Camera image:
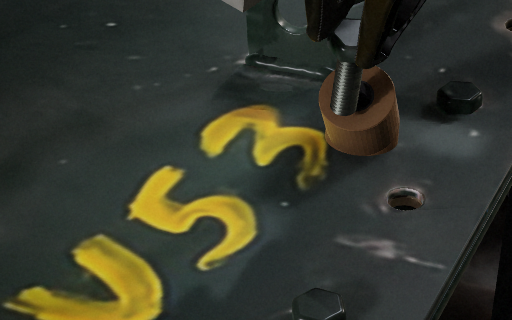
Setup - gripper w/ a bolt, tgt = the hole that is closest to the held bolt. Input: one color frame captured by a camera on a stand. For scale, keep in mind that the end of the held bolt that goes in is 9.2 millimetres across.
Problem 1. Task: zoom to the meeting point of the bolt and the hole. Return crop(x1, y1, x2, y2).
crop(260, 40, 420, 200)
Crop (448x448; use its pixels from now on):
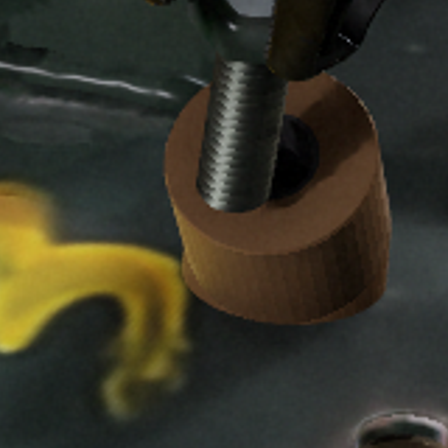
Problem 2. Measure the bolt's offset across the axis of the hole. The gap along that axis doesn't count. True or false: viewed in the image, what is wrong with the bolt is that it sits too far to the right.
False
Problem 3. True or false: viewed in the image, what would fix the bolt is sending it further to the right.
True
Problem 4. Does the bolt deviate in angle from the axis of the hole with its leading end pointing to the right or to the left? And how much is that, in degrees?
left, 16°
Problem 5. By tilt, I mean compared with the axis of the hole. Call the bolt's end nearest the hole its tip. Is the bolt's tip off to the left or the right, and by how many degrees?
The left, 16°
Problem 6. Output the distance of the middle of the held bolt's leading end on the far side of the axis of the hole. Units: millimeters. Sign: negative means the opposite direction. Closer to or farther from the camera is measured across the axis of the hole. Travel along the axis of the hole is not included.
-5.5
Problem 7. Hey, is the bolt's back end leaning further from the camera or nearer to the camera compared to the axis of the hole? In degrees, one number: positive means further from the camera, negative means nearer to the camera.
14
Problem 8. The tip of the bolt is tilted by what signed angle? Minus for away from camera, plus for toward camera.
+14°
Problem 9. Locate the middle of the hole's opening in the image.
(270, 156)
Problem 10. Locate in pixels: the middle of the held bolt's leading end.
(232, 190)
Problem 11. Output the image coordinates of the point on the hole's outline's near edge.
(279, 194)
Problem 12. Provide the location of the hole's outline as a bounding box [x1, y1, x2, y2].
[227, 117, 313, 194]
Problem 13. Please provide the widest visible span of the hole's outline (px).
89 px
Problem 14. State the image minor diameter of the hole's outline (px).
77 px
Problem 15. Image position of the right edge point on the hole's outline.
(313, 145)
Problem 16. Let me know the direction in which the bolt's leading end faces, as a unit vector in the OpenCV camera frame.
[-0.06, 0.65, 0.76]
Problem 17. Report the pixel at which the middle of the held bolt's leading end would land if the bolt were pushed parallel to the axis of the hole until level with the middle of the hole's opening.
(236, 204)
